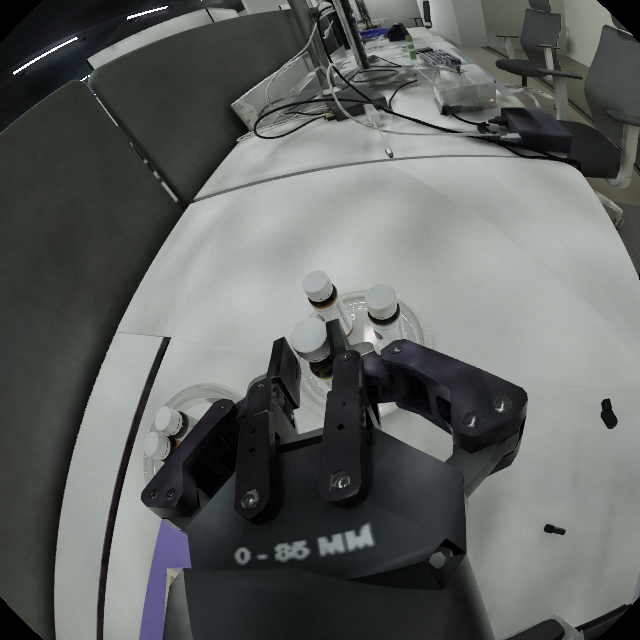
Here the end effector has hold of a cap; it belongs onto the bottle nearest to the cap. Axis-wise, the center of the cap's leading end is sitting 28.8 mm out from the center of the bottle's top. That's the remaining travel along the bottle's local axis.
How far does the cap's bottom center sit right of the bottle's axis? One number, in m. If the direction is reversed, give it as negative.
0.0068

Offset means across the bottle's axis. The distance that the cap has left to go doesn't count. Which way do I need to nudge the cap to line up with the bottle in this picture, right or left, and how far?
Left, 6.8 mm

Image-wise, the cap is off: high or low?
Low

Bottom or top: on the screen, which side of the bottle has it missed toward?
bottom

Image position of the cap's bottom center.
(315, 345)

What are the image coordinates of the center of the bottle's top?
(320, 356)

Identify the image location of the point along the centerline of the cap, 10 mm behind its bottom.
(310, 337)

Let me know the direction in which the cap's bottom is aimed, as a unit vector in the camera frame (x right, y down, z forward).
[0.29, 0.51, 0.81]

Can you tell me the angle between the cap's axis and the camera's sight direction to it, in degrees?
32

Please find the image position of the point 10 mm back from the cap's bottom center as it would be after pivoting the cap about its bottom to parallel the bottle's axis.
(309, 337)
